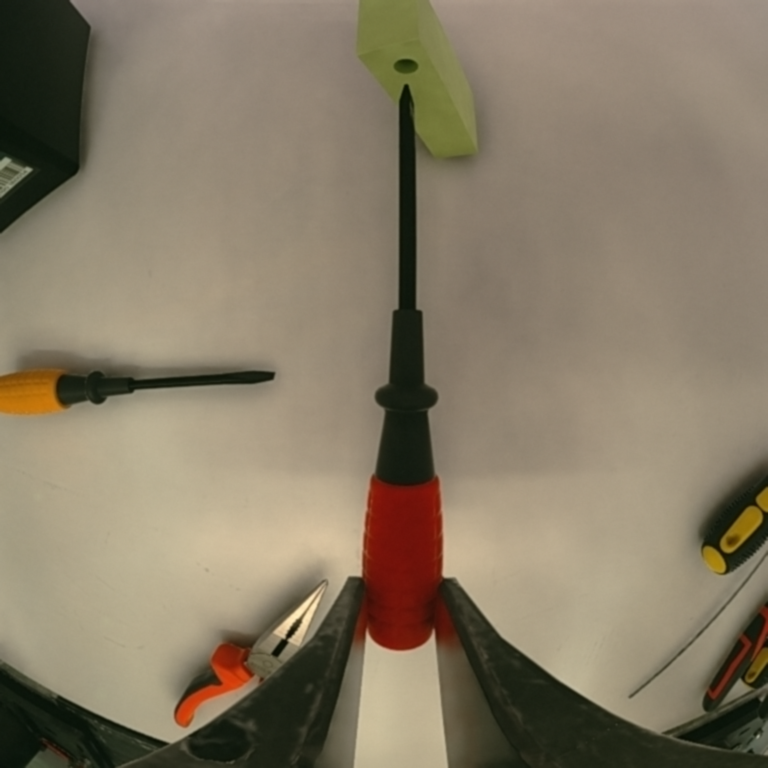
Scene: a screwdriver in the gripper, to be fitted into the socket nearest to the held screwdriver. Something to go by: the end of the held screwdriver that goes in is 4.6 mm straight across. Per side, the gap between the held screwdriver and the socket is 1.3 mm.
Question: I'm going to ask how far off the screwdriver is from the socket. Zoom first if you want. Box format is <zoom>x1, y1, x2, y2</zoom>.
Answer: <zoom>340, 40, 490, 190</zoom>
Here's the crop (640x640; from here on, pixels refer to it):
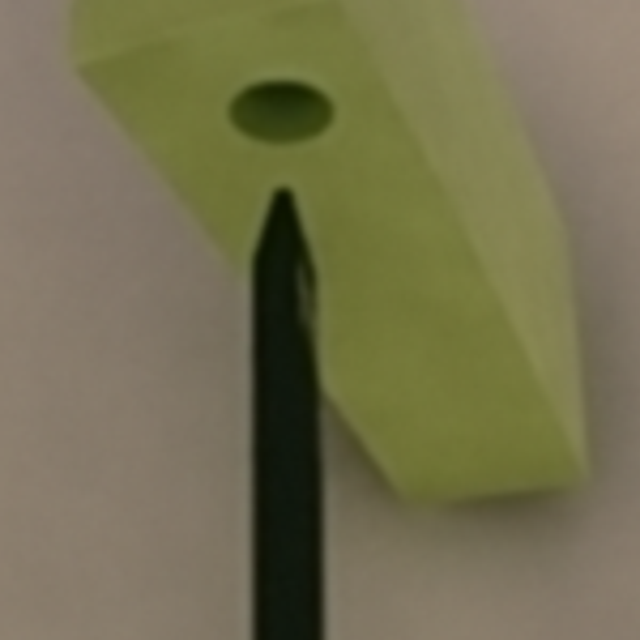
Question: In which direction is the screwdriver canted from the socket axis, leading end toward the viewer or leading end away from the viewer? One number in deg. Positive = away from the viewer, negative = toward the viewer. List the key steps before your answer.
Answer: Leading end at (283,191)
20 mm back along its center line: (286,438)
If it were straight, that would be at (287,430)
The difference has a component of 7.7 px away from the viewer
At about 7.75 px/mm, that's 7.7 / 7.75 = 1.0 mm
Its tail end leans asin(1.0 / 20) = 3° that way, so its leading end points toward the viewer
Final answer: -3
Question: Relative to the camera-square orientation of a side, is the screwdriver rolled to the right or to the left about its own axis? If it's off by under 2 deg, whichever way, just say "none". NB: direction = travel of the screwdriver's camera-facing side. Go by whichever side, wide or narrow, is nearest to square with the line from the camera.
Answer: left
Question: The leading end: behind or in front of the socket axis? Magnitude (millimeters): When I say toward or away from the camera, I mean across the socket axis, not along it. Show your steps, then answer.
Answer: Leading end at (283,191), socket at (281,112)
Gap along the axis ≈ 5.9 mm
Pushed straight in, it lands at (282,129)
Its miss has a component of 16.8 px away from the viewer
Scale that way ≈ 8.9 px/mm
Offset = 16.8 / 8.9 = 1.9 mm
Final answer: 1.9 mm behind
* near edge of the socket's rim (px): (280,79)
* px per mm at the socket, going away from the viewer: 9.0
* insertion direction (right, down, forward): [0.01, -1.00, -0.07]
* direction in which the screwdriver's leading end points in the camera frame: [0.01, -0.99, -0.12]
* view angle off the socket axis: 49 deg
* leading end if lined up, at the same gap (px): (282,175)
